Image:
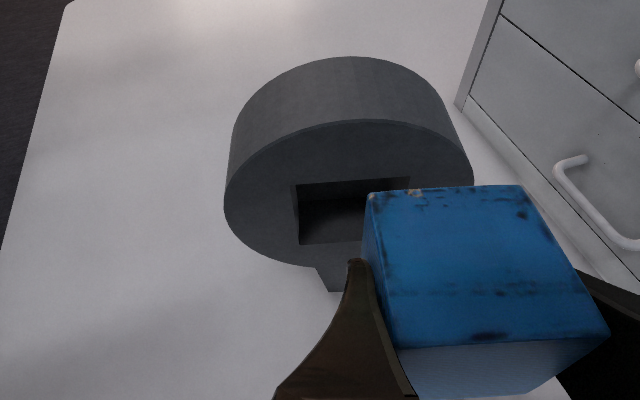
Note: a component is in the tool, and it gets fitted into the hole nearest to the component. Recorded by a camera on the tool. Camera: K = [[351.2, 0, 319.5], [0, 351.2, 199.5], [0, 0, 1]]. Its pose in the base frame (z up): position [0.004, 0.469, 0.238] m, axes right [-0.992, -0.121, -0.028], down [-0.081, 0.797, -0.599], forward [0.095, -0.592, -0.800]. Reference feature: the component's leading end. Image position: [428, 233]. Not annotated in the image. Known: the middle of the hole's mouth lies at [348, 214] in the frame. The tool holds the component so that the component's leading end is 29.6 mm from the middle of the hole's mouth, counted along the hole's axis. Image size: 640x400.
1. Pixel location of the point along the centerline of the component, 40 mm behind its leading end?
[463, 341]
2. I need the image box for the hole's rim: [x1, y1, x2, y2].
[289, 176, 410, 245]
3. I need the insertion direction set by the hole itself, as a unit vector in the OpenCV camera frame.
[-0.07, -0.80, 0.60]
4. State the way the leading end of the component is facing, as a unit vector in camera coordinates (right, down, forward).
[-0.05, -0.73, 0.68]
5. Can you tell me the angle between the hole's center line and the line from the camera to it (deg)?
56°
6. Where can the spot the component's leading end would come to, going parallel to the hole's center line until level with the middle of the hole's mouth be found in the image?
[411, 173]
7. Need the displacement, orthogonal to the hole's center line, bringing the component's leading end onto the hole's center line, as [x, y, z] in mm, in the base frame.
[25.3, 4.8, -27.6]
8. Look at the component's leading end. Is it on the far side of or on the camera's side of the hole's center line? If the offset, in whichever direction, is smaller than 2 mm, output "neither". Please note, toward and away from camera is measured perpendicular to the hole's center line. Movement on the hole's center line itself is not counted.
Camera's side
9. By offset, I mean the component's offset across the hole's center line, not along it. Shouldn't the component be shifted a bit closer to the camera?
No
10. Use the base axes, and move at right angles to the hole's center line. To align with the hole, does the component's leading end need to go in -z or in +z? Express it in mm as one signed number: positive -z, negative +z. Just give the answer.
27.6
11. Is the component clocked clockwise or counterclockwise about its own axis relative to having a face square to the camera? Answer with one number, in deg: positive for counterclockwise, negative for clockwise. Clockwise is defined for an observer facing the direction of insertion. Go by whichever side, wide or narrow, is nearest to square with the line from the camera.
-21
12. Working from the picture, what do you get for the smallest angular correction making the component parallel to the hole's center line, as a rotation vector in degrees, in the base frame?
[-6, -1, 1]
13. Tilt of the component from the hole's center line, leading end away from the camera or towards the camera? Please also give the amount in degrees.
Away, 6°
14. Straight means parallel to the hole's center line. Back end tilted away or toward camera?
toward
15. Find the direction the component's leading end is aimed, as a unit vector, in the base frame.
[0.17, -0.98, -0.10]
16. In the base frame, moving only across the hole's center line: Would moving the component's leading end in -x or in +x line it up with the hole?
+x
